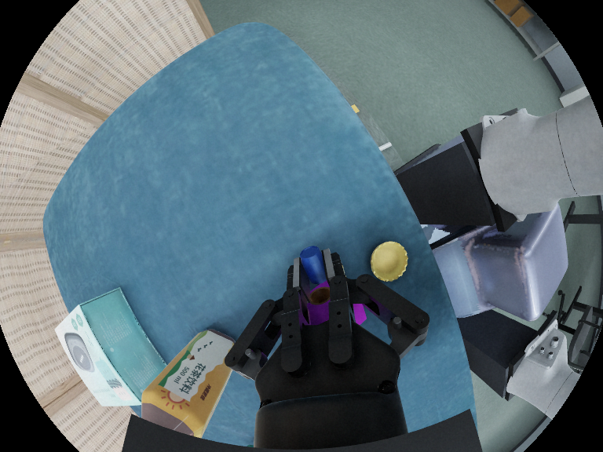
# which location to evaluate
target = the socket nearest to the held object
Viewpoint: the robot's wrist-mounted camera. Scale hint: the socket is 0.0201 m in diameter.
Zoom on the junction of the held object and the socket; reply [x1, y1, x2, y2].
[270, 230, 370, 330]
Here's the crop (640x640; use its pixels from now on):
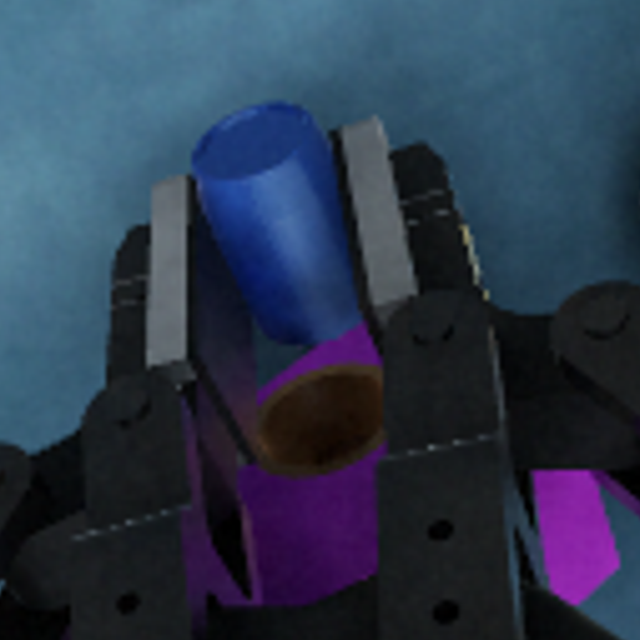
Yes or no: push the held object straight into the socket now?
No. Swing the held object's rear end 5.3° farther from the camera, pivoting on its leading end. Shift the held object 6.3 mm left and 1.7 mm closer to the camera. Then push it straight in.
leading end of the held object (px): (320, 298)
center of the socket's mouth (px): (324, 418)
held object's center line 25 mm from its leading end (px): (261, 162)
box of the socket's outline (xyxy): [259, 372, 389, 466]
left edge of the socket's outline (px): (260, 444)
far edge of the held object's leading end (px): (302, 261)
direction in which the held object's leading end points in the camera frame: [0.35, 0.84, 0.42]
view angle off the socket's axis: 51.8°
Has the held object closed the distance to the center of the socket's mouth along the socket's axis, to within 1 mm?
no
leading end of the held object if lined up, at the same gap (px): (281, 322)
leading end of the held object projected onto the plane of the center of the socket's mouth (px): (361, 394)
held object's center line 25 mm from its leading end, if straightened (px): (258, 154)
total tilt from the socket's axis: 5.3°
